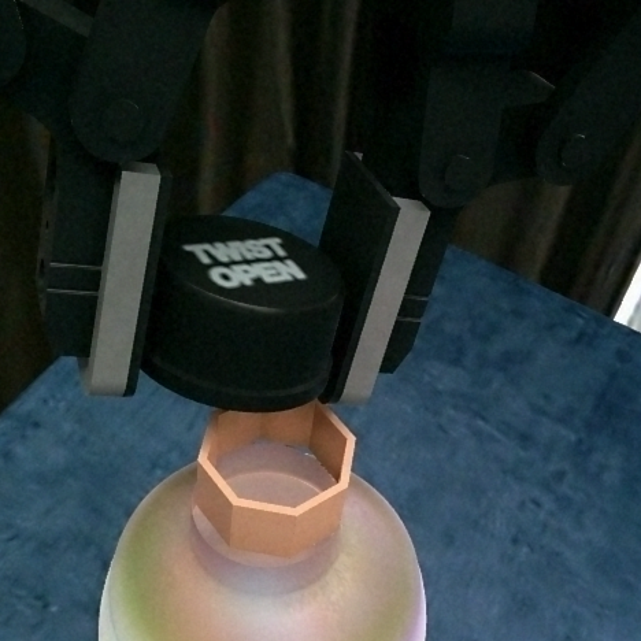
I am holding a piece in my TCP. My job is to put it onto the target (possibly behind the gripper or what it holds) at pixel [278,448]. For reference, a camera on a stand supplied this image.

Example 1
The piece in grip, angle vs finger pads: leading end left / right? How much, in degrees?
0°
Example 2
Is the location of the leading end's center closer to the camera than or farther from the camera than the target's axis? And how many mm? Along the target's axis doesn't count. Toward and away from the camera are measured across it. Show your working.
Leading end at (229, 352), target at (278, 448)
Gap along the axis ≈ 16.9 mm
Pushed straight on, it lands at (225, 417)
Its miss has a component of 26.1 px farther from the camera
Scale that way ≈ 4.62 px/mm
Offset = 26.1 / 4.62 = 5.6 mm
Answer: Farther, 5.6 mm
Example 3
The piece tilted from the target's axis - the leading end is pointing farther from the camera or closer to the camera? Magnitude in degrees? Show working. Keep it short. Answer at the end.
If it were straight, the piece would be seen about 42° from end-on
It's seen about 59° from end-on
Its back end leans 59 - 42 = 17° farther from the camera, so its leading end points closer to the camera
Answer: Closer, 17°
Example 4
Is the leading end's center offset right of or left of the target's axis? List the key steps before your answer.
Leading end at (229, 352), target at (278, 448)
Gap along the axis ≈ 16.9 mm
Pushed straight on, it lands at (225, 417)
Its miss has a component of 55.9 px left
Scale that way ≈ 5.86 px/mm
Offset = 55.9 / 5.86 = 9.5 mm
Answer: Left
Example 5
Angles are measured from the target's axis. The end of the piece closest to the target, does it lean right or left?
It leans left.
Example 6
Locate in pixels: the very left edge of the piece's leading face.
(126, 330)
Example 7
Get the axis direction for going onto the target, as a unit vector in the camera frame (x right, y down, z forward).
[-0.17, 0.63, 0.76]
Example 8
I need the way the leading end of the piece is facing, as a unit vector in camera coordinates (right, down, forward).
[-0.29, 0.81, 0.51]
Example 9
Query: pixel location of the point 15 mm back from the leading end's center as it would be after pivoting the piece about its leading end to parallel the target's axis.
(233, 286)
